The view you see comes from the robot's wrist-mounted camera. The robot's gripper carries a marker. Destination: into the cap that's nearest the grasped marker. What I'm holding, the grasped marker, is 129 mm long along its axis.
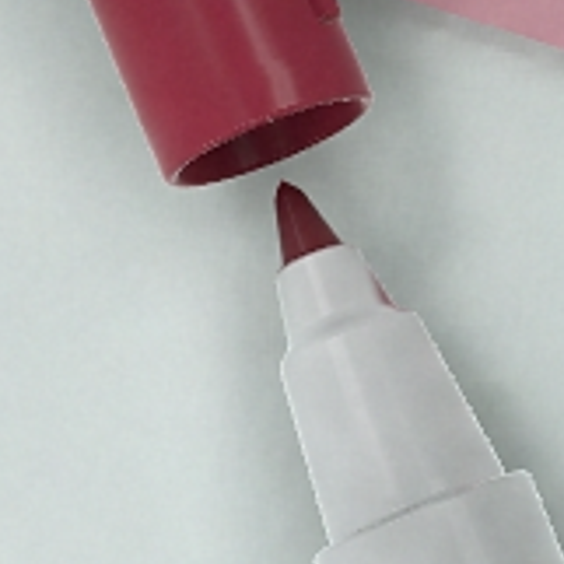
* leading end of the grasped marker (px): (281, 179)
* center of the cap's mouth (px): (271, 143)
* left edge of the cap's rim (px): (178, 181)
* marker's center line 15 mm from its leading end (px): (364, 380)
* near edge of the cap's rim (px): (263, 124)
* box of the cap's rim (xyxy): [177, 101, 363, 184]
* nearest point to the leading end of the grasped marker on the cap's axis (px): (285, 177)
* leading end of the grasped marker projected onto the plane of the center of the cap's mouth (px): (267, 146)
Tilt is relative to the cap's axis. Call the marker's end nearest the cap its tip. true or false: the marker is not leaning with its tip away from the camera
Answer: false
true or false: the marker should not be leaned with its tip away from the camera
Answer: true
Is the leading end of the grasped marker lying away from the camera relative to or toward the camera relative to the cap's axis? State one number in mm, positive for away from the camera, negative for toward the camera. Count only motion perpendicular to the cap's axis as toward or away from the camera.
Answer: 0
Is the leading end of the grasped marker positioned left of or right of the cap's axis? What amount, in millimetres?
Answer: 0 mm
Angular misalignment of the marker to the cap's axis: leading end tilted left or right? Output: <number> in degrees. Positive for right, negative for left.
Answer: 0.8
